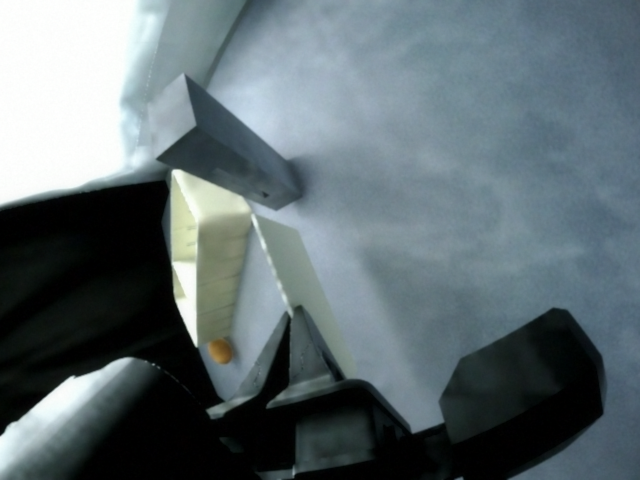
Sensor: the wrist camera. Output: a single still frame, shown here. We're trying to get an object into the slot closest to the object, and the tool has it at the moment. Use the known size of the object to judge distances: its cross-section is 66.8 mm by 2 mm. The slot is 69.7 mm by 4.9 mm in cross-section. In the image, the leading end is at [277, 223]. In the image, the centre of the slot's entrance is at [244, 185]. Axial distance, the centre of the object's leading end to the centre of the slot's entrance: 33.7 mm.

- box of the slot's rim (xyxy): [210, 167, 270, 198]
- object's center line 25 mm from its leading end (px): [292, 259]
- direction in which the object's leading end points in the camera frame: [-0.39, -0.90, 0.20]
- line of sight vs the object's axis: 72 degrees
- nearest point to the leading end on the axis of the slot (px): [261, 229]
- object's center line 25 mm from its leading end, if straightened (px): [292, 259]
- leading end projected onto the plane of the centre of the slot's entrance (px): [260, 179]
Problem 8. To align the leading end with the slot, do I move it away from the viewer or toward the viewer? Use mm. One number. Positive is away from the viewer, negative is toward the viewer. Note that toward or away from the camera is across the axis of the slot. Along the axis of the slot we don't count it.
0
